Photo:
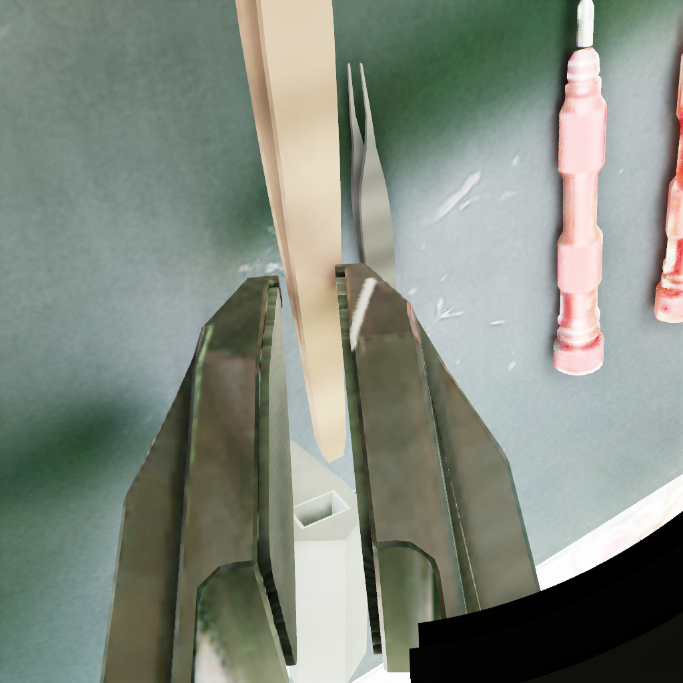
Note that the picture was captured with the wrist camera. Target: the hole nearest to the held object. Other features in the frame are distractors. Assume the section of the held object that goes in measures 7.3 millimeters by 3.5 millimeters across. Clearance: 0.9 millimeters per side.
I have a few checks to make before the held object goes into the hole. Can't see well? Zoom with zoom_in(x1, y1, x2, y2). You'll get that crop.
zoom_in(140, 310, 430, 600)
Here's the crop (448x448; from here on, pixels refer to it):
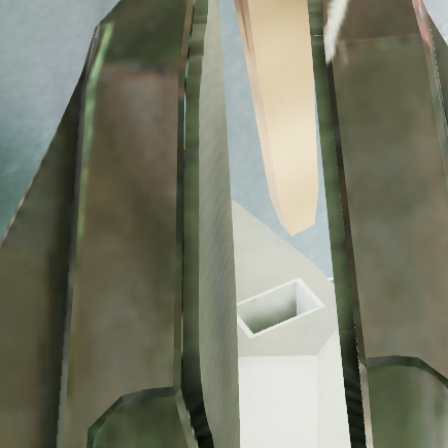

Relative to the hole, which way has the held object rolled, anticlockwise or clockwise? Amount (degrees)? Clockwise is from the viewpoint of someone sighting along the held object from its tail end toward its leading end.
0°

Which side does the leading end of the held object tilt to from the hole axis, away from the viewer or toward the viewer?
away

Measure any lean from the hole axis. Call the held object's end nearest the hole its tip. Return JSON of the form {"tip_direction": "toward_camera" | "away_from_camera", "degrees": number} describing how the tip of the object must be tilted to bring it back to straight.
{"tip_direction": "toward_camera", "degrees": 11}

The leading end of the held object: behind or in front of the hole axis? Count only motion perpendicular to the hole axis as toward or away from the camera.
behind

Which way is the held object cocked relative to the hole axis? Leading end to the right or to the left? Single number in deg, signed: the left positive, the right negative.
-4

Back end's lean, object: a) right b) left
b
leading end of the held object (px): [297, 223]
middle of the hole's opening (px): [275, 307]
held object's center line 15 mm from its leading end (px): [287, 136]
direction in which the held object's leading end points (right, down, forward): [0.07, 0.75, 0.66]
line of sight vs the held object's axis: 40°
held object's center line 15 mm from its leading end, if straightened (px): [296, 118]
